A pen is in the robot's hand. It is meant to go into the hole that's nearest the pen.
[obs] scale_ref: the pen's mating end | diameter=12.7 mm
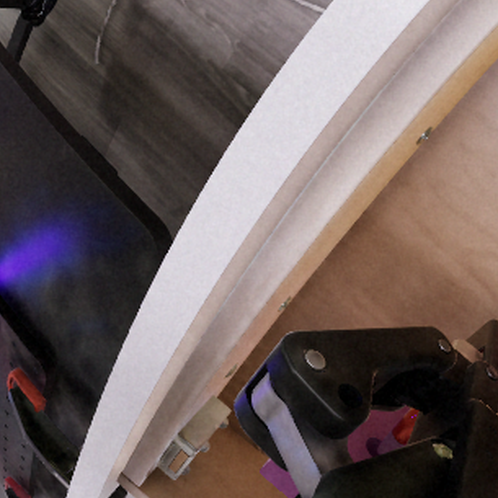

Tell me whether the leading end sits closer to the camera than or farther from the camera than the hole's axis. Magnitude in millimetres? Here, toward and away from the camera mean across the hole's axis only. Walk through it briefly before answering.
Leading end at (380, 452), hole at (377, 449)
Gap along the axis ≈ 2.6 mm
Pushed straight in, it lands at (376, 455)
Its miss has a component of 4.3 px closer to the camera
Scale that way ≈ 1.33 px/mm
Offset = 4.3 / 1.33 = 3.2 mm
Answer: 3.2 mm closer
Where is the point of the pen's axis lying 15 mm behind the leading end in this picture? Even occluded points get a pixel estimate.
(400, 436)
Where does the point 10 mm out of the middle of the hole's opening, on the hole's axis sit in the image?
(391, 439)
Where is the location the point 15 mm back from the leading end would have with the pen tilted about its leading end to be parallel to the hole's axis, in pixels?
(400, 436)
